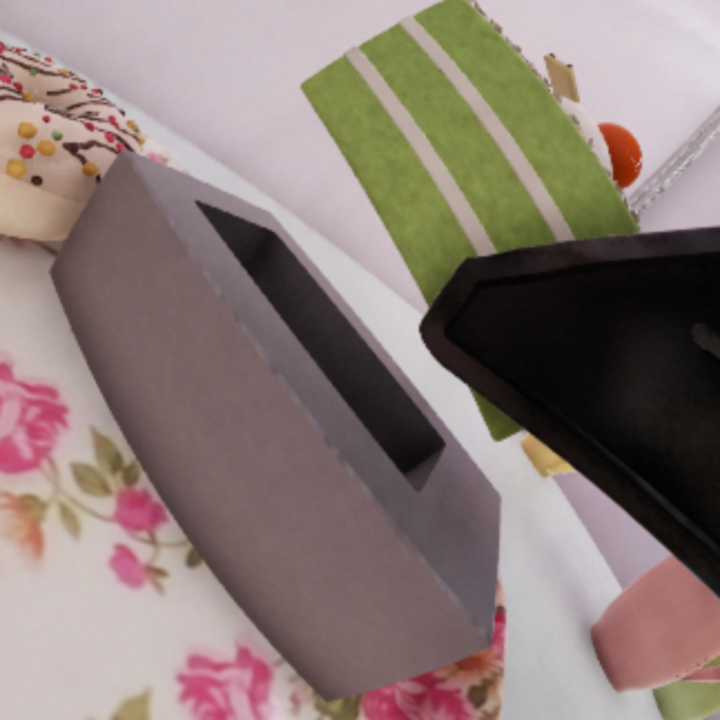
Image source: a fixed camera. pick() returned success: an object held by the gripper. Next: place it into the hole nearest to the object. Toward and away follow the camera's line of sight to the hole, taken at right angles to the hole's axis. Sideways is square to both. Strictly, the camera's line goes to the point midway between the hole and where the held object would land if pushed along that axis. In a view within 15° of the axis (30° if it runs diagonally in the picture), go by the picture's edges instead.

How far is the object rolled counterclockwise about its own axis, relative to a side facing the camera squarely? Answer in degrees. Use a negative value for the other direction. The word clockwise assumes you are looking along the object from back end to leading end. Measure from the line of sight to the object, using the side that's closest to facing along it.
-12.0

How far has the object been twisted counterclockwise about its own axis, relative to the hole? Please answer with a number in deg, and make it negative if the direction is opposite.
3.4

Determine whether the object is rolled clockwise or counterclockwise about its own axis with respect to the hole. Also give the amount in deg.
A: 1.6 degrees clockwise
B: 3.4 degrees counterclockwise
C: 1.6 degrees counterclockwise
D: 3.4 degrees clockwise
B

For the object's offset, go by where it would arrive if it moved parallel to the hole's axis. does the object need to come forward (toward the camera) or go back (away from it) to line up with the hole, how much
back, 5.7 mm

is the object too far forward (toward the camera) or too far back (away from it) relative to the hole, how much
too far forward, 5.7 mm

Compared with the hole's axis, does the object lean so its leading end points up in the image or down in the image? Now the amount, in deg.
up, 13.1 degrees

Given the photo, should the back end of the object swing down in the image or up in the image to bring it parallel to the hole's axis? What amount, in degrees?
up, 13.1 degrees
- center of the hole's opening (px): (327, 328)
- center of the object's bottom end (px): (409, 254)
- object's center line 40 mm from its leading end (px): (606, 151)
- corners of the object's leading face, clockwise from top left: (296, 83), (350, 144), (491, 404), (495, 447)
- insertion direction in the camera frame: [-0.71, 0.63, 0.32]
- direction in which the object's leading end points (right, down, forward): [-0.83, 0.44, 0.34]
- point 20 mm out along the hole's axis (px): (404, 256)

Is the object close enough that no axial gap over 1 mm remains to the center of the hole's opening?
no
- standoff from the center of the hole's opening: 21.1 mm
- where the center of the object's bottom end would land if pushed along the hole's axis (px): (321, 335)
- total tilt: 13.5 degrees
